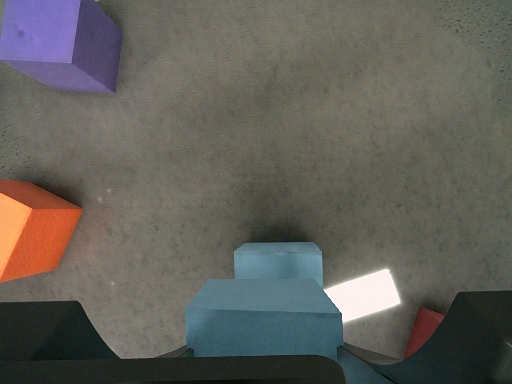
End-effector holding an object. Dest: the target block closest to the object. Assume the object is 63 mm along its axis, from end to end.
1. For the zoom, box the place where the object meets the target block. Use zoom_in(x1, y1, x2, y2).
zoom_in(170, 174, 380, 384)
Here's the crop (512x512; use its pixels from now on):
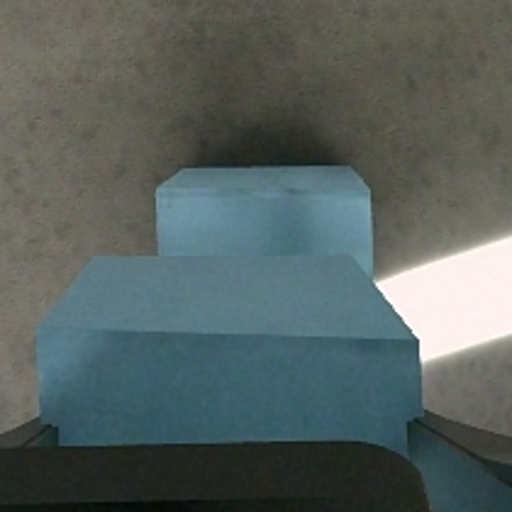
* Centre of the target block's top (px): x=265, y=305
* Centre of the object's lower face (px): x=225, y=384
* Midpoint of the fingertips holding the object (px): x=223, y=411
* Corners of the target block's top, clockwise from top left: x=154, y=187, x=371, y=184, x=381, y=429, x=160, y=426
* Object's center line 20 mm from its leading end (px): x=225, y=418
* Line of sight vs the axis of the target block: 15°
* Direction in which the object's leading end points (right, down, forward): [0.01, 0.09, 1.00]
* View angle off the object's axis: 19°
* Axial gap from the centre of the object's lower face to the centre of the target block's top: 32.2 mm
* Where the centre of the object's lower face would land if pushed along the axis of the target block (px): x=234, y=339
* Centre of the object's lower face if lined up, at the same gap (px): x=261, y=344
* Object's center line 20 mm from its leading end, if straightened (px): x=217, y=421
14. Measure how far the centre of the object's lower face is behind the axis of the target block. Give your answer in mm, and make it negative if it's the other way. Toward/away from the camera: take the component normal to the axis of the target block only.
10.4
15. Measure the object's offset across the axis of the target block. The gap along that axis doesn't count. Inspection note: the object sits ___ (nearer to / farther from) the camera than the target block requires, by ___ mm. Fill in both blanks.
Farther from, 10.4 mm
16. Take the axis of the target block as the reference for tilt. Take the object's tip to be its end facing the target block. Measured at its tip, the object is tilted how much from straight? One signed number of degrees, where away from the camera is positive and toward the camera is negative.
+2°
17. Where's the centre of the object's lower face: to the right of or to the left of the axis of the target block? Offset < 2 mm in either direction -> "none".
Left
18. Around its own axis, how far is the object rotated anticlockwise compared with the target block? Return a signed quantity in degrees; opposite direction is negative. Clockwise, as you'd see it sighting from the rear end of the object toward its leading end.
0
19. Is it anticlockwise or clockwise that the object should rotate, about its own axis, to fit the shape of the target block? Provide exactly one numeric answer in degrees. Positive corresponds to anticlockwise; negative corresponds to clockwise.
0
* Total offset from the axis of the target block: 12.5 mm
